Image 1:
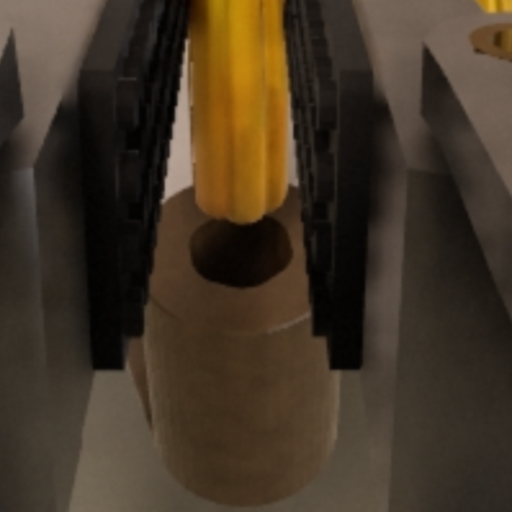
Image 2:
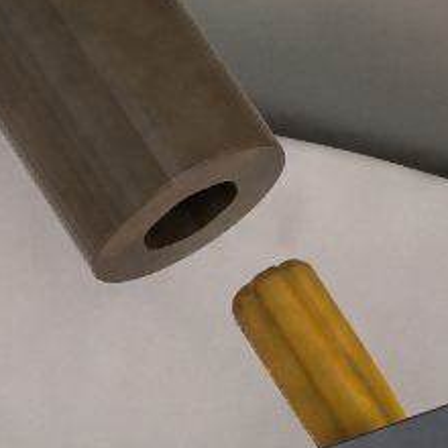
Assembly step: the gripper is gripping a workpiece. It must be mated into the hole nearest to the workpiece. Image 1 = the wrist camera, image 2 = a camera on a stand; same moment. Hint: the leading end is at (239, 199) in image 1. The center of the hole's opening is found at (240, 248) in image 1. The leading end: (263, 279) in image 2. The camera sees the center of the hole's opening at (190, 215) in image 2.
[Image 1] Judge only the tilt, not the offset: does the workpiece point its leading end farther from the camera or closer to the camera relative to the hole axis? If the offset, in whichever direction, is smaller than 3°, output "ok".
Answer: ok
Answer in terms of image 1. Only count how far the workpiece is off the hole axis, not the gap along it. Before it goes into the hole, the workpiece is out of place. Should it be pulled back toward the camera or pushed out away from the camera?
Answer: Pushed out
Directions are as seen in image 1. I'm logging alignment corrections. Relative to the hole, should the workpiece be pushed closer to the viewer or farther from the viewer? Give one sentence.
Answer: It should be pushed farther from the viewer.
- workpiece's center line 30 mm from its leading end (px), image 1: (236, 15)
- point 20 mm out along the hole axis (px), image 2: (270, 335)
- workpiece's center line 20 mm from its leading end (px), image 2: (343, 402)
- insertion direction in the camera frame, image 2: [-0.54, -0.79, 0.29]
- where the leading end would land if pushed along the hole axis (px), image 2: (210, 199)
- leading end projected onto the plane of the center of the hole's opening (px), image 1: (241, 266)
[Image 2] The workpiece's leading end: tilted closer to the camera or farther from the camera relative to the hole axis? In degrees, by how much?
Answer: 0°
